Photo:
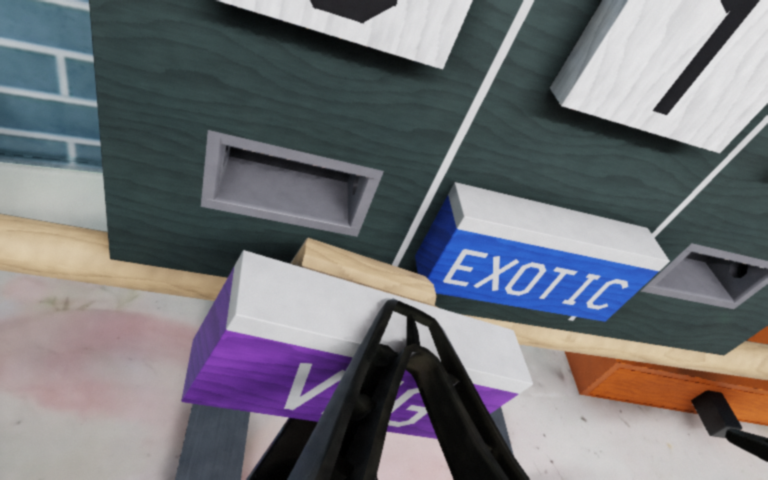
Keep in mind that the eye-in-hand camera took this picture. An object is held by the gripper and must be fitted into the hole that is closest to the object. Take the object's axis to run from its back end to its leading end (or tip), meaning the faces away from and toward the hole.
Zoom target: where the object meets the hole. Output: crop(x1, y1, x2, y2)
crop(130, 0, 510, 380)
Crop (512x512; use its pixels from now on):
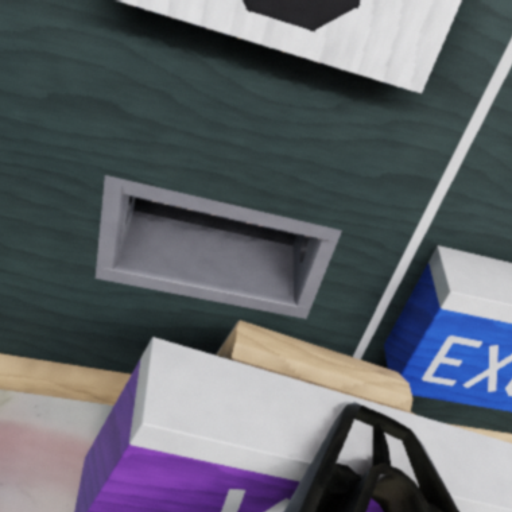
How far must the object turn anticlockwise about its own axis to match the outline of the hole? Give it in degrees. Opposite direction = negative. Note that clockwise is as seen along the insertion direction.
+13
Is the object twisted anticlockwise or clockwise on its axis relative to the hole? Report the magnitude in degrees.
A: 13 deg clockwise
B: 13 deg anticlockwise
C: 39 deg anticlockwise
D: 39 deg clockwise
A
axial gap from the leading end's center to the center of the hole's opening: 25.7 mm
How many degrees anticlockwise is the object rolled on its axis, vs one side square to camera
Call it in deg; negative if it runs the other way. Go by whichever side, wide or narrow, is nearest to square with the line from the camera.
-33
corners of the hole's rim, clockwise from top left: (123, 195), (319, 240), (295, 304), (115, 268)
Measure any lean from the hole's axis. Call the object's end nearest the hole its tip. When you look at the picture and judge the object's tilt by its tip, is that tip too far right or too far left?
The tip is too far left.
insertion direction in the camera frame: [-0.06, -0.70, 0.71]
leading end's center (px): (305, 369)
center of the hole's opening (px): (216, 254)
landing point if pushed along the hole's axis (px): (302, 288)
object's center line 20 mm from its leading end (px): (313, 450)
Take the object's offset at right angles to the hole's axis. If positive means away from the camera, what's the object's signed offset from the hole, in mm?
+8.9 mm
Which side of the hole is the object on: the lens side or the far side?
the far side
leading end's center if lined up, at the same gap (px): (207, 336)
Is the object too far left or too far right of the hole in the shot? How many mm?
Right, 19.9 mm
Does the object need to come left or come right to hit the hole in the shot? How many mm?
Left, 19.9 mm
